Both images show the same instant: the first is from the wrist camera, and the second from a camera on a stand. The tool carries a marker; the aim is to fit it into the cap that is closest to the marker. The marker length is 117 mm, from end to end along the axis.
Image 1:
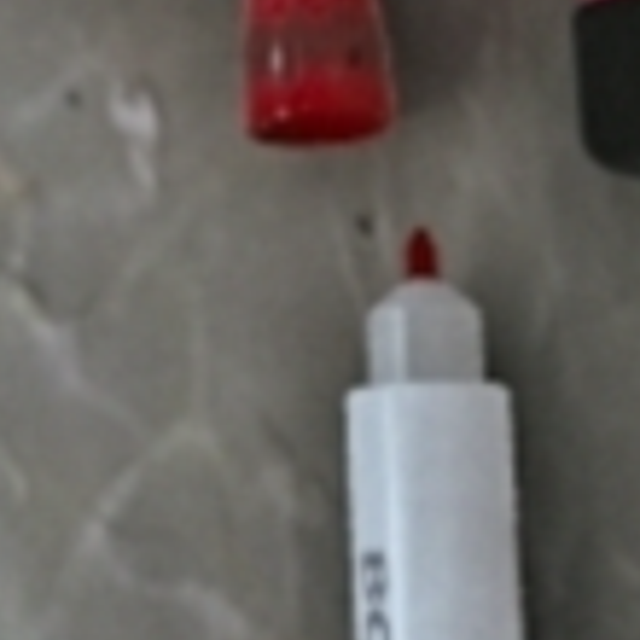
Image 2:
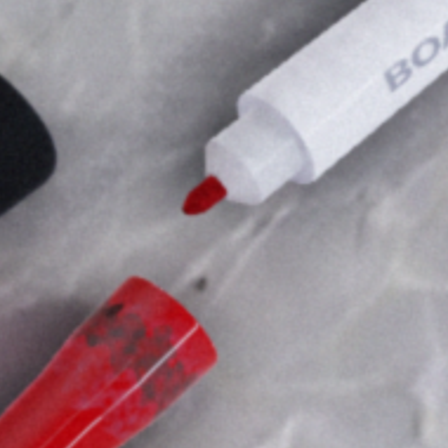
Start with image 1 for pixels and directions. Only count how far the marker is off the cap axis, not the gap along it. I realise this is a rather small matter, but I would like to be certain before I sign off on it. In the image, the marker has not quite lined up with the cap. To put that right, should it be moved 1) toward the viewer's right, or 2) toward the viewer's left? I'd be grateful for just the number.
2
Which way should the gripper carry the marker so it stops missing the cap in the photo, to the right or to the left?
It should carry it to the left.
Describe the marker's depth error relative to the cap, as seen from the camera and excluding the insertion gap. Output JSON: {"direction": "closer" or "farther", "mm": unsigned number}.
{"direction": "closer", "mm": 2}
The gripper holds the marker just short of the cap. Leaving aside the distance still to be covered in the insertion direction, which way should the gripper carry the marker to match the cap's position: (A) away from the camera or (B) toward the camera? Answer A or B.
A
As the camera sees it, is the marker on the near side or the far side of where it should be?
the near side
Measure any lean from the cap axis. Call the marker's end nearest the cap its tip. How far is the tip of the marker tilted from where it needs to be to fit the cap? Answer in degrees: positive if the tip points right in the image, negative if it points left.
+4°
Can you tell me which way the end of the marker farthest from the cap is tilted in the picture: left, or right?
Left
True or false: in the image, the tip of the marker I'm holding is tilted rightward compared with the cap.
True
